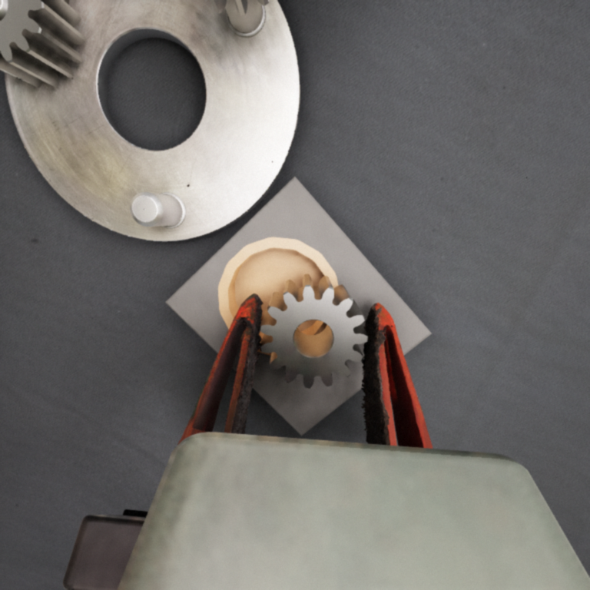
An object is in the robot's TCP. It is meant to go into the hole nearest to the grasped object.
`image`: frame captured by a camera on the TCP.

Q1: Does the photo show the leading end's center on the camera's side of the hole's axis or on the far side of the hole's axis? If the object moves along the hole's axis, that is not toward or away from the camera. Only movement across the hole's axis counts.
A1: far side
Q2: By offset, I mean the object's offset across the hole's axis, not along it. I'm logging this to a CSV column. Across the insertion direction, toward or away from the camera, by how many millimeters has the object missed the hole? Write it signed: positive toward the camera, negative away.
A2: -7
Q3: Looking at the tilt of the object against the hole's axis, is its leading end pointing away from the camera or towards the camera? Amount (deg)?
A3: 0°
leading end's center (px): (311, 319)
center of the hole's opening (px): (278, 299)
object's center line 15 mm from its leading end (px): (312, 330)
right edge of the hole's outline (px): (329, 304)
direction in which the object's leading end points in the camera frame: [0.02, -0.23, 0.97]
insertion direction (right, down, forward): [0.03, -0.23, 0.97]
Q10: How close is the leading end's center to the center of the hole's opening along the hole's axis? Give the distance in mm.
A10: Unclear when looking along the axis: probably 0 to 9 mm. A side view would help.
